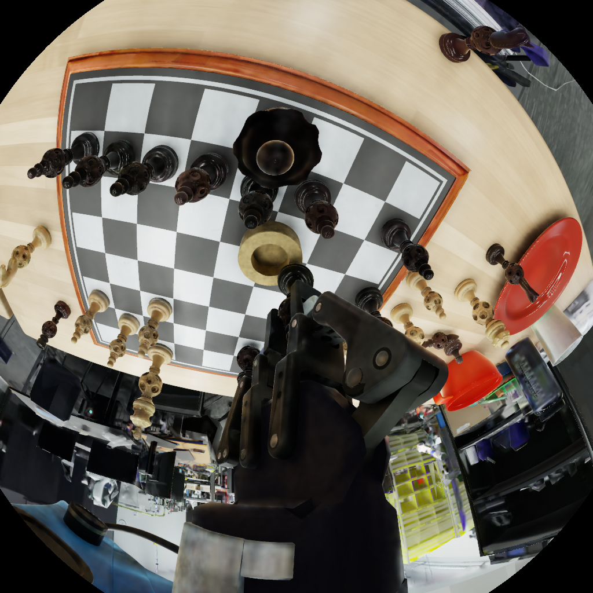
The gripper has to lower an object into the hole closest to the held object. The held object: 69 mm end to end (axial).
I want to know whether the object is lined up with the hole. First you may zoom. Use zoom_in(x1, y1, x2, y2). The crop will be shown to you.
zoom_in(240, 190, 370, 320)
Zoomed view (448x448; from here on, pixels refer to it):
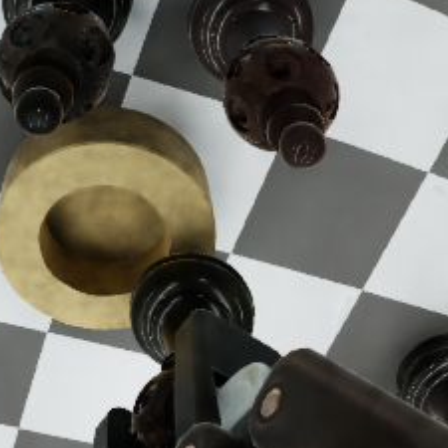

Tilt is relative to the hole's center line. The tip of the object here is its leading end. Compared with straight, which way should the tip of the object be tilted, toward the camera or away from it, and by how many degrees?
Toward the camera, 7°

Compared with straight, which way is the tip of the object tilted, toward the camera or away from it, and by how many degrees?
Away from the camera, 7°

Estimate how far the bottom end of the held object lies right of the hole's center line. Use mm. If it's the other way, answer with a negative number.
19.5

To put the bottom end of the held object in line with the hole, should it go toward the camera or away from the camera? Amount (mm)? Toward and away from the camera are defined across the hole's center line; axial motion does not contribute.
toward, 12.5 mm

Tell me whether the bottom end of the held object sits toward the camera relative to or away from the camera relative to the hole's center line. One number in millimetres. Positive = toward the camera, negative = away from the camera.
-12.5

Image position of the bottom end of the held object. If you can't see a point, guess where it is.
(192, 305)

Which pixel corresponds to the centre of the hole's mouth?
(104, 243)

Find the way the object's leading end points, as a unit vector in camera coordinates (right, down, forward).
[0.02, -0.57, 0.82]

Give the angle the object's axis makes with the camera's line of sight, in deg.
30°

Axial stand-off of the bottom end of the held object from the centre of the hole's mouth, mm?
9.0 mm

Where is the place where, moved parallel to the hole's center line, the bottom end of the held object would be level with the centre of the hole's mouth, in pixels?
(190, 282)

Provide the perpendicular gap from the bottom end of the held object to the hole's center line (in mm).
23.1 mm
